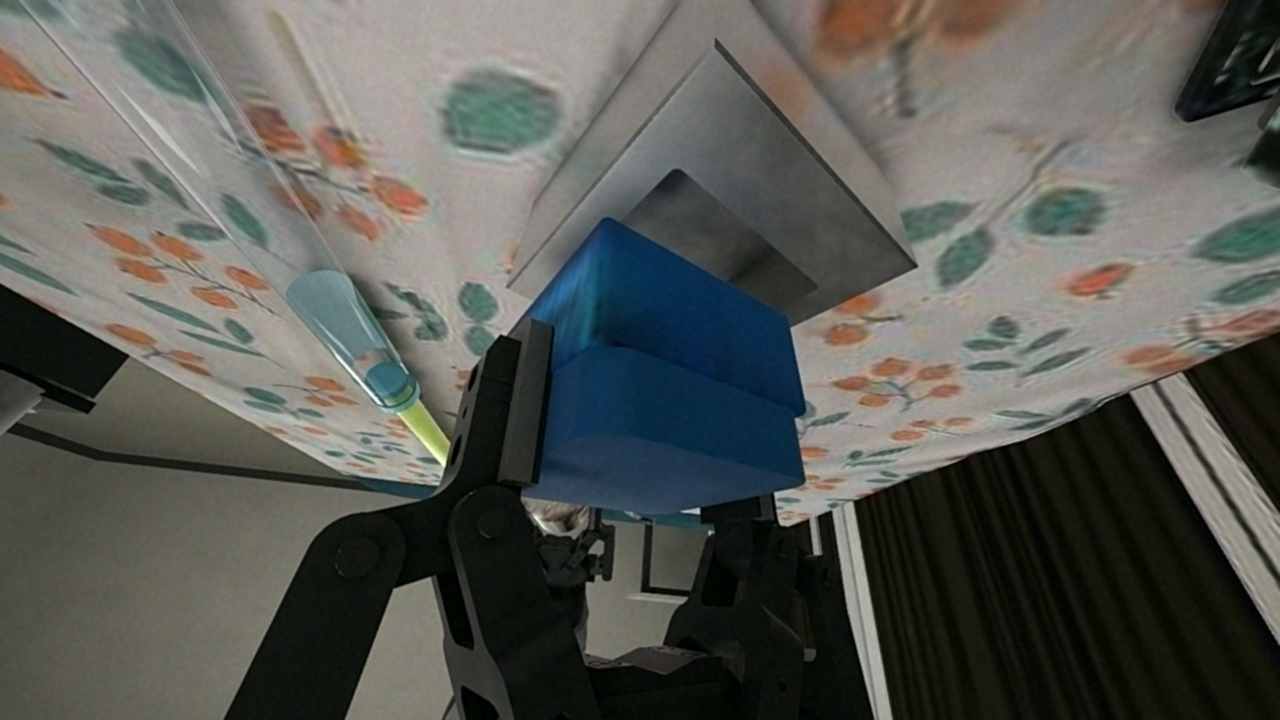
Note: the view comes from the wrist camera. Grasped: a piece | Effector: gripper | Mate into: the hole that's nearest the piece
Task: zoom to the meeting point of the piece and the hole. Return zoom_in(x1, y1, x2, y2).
zoom_in(140, 10, 850, 720)
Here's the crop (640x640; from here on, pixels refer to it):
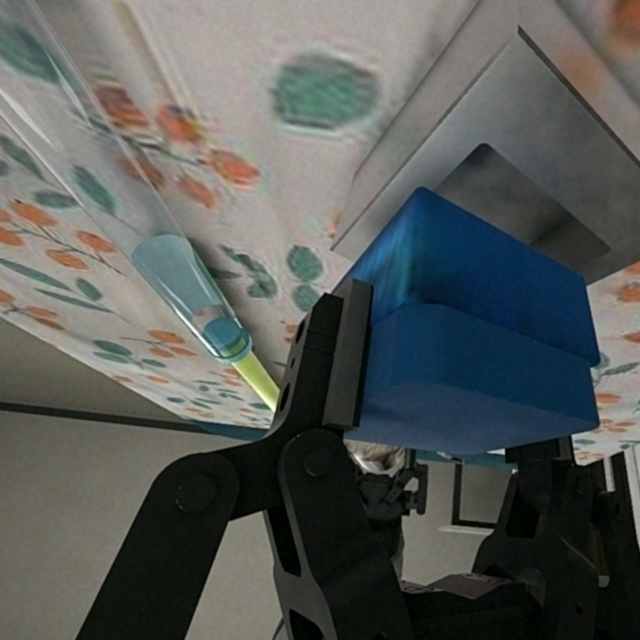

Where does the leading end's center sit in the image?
(450,284)

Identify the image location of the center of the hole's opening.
(488,250)

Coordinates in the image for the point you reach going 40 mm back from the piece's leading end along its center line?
(448,399)

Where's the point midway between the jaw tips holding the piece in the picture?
(451,332)

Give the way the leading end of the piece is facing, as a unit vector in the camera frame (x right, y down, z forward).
[0.01, -0.87, 0.49]

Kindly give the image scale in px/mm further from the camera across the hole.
1.8

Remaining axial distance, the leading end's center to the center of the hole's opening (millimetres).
21 mm

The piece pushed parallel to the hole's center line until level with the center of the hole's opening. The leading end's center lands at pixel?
(454,238)

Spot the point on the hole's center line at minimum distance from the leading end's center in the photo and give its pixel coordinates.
(486,296)

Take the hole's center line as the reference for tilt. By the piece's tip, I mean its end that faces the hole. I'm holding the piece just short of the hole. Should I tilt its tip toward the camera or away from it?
Away from the camera.

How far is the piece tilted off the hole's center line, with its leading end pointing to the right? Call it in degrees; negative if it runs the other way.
-4

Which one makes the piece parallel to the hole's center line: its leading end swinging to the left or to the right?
Right

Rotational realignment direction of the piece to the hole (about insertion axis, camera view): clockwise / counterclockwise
clockwise

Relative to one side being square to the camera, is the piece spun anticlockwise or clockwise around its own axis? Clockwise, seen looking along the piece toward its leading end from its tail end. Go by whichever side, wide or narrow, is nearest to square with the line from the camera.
Clockwise

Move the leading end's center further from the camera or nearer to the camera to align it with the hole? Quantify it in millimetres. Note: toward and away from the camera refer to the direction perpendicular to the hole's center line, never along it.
Further, 6 mm
